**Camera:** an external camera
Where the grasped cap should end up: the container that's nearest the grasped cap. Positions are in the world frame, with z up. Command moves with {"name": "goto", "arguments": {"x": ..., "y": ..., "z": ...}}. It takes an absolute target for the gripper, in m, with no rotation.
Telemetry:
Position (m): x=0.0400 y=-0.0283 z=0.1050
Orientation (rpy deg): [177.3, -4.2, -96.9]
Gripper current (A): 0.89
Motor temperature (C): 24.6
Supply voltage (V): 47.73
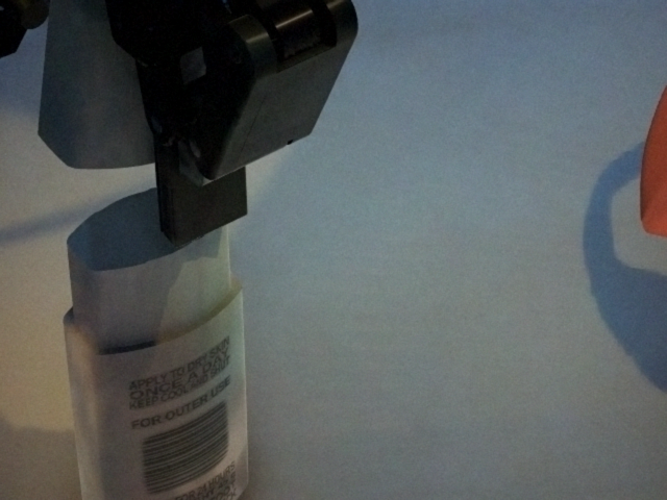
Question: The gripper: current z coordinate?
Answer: 0.1050
